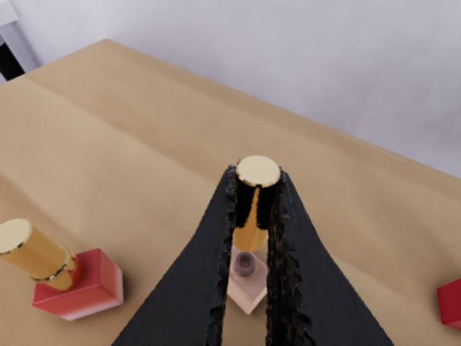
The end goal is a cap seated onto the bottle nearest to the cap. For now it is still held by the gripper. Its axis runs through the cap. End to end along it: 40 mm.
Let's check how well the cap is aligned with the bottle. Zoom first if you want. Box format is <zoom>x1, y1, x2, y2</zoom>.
<zoom>190, 150, 330, 290</zoom>
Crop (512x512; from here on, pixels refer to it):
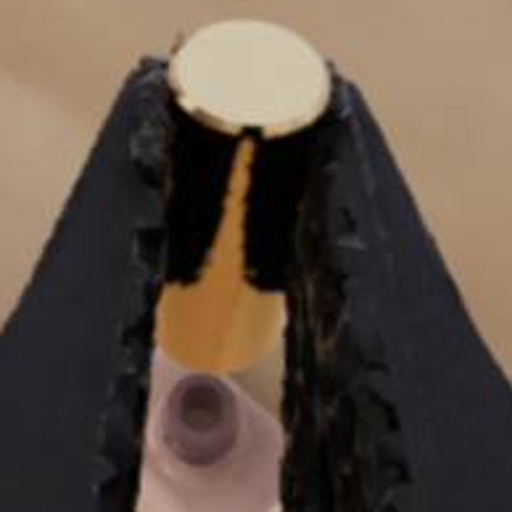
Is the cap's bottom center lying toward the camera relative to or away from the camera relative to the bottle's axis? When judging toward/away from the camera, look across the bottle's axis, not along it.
away
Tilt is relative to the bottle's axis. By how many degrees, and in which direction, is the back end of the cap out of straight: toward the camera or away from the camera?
5°, away from the camera
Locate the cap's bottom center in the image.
(214, 310)
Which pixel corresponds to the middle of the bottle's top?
(201, 407)
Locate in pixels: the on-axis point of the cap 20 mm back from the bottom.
(229, 206)
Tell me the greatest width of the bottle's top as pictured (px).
74 px
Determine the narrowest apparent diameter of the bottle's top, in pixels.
70 px
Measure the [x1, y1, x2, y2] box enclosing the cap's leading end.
[146, 252, 282, 373]
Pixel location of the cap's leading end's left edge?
(146, 298)
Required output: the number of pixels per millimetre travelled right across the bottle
7.2
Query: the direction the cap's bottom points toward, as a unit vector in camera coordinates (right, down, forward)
[-0.03, 0.70, 0.71]
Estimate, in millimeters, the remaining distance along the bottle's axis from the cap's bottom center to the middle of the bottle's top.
29.1 mm
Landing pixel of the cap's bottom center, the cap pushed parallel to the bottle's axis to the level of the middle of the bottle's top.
(201, 401)
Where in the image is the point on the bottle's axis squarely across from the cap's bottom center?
(214, 316)
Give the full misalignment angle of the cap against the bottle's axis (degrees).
5°
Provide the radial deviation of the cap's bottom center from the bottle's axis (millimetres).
0.8 mm
